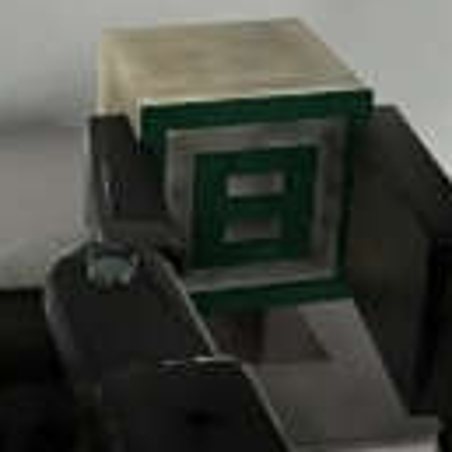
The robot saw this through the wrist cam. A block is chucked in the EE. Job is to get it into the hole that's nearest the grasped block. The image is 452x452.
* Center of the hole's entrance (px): (193, 315)
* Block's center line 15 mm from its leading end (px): (225, 154)
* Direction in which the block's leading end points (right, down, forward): [0.02, 0.95, 0.30]
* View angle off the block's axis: 61°
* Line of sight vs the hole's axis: 63°
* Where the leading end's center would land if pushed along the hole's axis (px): (215, 315)
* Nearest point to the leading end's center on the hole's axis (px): (197, 257)
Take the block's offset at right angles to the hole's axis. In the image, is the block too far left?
No
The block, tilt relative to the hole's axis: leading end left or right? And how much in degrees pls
1° right
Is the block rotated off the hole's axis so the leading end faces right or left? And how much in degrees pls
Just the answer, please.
1° right
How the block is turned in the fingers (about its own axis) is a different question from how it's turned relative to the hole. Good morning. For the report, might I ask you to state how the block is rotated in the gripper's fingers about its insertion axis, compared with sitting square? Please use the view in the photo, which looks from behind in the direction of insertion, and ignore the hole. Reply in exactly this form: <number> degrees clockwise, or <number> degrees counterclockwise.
6 degrees counterclockwise
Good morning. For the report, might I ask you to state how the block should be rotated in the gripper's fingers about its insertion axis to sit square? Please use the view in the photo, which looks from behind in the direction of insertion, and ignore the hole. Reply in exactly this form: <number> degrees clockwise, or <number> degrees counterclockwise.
6 degrees clockwise
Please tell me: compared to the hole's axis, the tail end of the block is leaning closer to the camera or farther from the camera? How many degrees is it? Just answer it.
4° closer
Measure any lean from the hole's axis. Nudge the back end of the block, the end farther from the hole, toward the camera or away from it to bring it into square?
Away from it
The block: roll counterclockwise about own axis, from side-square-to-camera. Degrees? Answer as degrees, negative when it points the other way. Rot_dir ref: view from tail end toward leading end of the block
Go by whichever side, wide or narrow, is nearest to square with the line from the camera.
16
